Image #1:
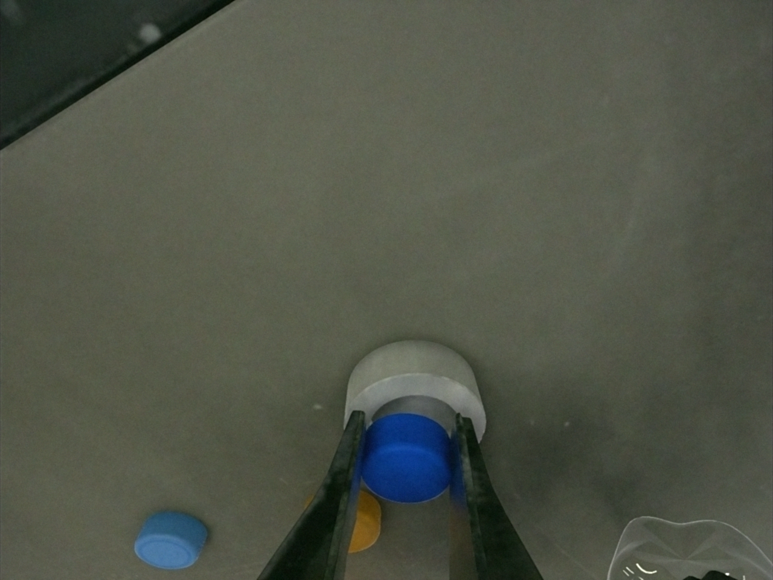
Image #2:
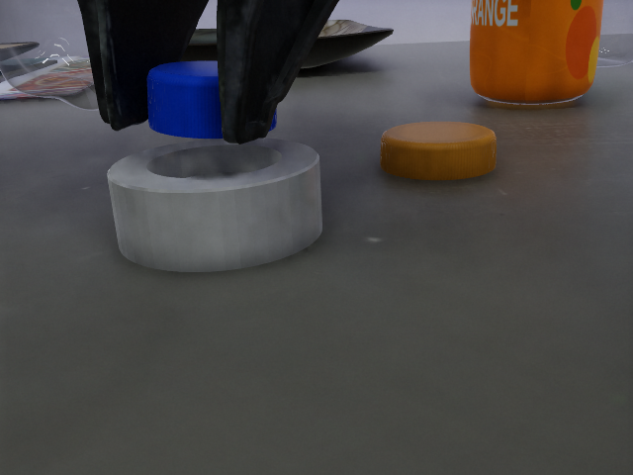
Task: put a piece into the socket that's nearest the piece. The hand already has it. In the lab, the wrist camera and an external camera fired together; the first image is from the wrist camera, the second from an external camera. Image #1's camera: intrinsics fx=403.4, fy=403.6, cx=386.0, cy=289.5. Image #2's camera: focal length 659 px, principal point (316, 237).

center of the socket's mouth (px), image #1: (414, 428)
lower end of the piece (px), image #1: (406, 444)
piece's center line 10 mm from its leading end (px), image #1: (405, 469)
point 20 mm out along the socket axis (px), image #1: (418, 475)
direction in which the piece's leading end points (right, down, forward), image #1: [0.07, -0.50, 0.86]
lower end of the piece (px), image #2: (213, 123)
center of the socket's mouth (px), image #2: (214, 159)
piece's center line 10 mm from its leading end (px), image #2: (212, 82)
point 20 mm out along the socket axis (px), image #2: (206, 81)
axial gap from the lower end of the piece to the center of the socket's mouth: 10.4 mm
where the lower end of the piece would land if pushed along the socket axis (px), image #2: (217, 164)
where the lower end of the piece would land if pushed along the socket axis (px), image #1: (405, 421)

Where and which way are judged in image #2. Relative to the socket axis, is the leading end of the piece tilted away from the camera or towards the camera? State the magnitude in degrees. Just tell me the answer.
away, 1.8°

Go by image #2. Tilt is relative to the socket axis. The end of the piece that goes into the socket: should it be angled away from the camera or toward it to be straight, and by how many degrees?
Toward the camera, 1.8°

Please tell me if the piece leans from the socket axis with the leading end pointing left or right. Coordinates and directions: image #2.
left

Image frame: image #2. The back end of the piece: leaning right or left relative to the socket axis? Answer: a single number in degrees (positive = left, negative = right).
-4.1

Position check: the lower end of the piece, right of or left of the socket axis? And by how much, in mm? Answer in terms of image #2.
right, 0.6 mm

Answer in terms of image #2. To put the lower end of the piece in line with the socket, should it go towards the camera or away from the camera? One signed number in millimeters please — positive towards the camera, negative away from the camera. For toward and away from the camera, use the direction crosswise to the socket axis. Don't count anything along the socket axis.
-5.3

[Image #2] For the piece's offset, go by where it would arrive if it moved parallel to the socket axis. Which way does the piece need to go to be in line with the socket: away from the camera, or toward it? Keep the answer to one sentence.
It needs to go away from the camera.
